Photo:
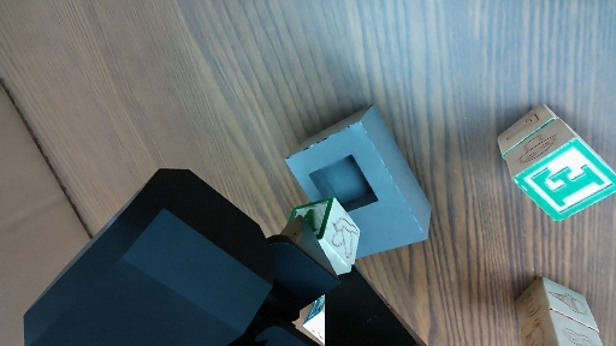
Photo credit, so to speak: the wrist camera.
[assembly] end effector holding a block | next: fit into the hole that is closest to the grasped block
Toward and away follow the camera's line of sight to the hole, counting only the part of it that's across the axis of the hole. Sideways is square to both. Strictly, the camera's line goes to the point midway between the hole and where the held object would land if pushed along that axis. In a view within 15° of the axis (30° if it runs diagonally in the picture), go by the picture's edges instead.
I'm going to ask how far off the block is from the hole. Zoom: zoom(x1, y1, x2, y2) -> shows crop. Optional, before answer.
zoom(280, 100, 430, 250)
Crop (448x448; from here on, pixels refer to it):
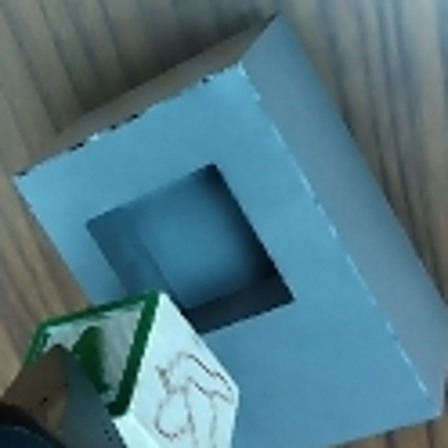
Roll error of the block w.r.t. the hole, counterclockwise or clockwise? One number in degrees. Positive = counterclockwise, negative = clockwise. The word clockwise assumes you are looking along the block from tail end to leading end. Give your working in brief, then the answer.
Across its leading end, its midline runs from [79, 368] to [204, 338]
Matched to the hole, that would run from [82, 371] to [200, 334]
So it's rolled about 4° clockwise
Answer: -4
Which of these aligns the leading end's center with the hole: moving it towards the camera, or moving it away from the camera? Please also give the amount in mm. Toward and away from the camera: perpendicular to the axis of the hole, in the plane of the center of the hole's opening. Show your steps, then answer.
Leading end at [139, 354], hole at [187, 261]
Gap along the axis ≈ 22.4 mm
Pushed straight in, it lands at [172, 299]
Its miss has a component of 40.6 px away from the camera
Scale that way ≈ 3.91 px/mm
Offset = 40.6 / 3.91 = 10.4 mm
Answer: Towards, 10.4 mm
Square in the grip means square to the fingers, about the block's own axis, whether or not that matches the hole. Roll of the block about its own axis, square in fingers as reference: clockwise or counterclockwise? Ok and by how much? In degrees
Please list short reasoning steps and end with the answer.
Across its leading end, its midline runs from [79, 368] to [204, 338]
Square in the fingers, that would run from [87, 376] to [195, 329]
So it's rolled about 11° clockwise
Answer: Clockwise, 11°
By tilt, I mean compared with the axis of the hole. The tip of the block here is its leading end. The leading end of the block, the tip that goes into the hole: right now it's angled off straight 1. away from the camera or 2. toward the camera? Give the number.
2
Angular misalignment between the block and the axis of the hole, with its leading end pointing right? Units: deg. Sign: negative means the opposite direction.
-12
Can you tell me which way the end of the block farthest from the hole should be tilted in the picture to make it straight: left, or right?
Left
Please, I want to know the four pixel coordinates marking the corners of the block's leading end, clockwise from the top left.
[37, 321], [163, 285], [242, 387], [118, 413]
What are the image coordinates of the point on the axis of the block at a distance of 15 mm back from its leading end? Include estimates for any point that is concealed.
[122, 414]
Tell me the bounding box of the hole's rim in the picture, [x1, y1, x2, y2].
[83, 162, 296, 349]
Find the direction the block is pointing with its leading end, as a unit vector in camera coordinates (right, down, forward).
[0.25, -0.66, 0.71]
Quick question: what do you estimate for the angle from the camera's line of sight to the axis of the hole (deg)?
32°
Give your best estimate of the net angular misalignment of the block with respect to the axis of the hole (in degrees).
17°
